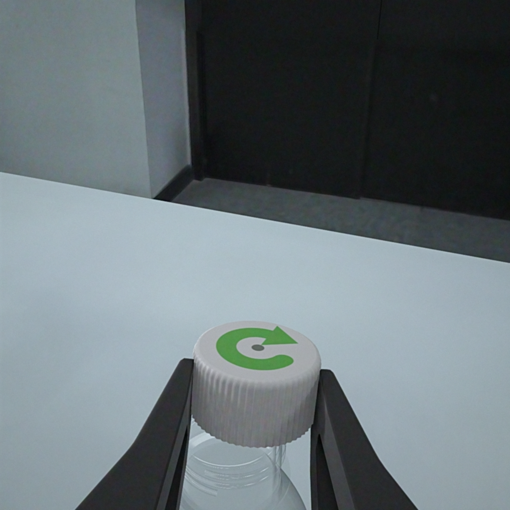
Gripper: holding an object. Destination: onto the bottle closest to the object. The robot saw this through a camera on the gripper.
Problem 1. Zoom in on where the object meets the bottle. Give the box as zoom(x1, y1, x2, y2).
zoom(110, 230, 390, 510)
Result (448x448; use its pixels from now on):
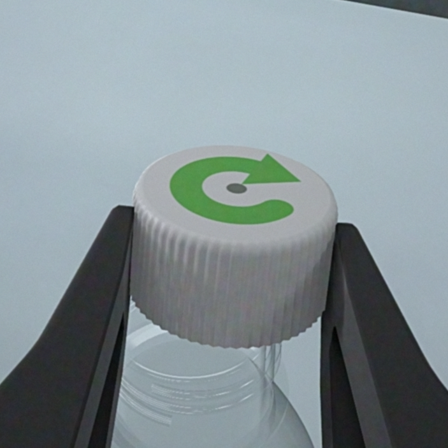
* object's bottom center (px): (227, 283)
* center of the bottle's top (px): (190, 313)
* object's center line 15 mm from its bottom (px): (235, 199)
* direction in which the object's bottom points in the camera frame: [-0.08, 0.93, 0.35]
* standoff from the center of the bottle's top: 0.0049 m
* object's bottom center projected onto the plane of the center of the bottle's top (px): (227, 305)
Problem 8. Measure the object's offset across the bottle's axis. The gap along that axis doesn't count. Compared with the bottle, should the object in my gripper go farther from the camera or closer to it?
It should go closer to the camera.
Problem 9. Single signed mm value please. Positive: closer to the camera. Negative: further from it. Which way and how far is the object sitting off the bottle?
-1.6
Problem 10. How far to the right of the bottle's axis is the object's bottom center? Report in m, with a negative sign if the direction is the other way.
0.0059
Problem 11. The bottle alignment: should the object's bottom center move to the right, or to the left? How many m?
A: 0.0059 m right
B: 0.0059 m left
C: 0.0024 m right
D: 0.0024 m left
B
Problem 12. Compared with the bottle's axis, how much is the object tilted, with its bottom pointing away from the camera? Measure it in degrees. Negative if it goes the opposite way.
-9
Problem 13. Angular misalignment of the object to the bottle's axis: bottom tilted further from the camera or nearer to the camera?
nearer
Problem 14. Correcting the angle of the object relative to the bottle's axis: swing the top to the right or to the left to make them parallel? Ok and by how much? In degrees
left, 4°
